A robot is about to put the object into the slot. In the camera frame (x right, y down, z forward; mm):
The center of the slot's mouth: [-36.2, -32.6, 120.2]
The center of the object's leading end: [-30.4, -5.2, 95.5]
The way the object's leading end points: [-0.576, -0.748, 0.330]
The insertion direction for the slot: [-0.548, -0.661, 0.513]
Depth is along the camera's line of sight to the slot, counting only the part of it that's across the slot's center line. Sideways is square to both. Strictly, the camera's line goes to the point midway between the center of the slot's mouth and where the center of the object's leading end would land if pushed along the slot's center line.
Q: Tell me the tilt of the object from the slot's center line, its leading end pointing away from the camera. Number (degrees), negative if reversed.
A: -12
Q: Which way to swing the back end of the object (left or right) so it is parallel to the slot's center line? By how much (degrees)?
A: 0 degrees
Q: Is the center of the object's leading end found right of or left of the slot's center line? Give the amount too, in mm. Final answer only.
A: left, 14 mm
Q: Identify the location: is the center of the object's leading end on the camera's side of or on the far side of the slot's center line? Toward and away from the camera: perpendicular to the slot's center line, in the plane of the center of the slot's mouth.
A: camera's side
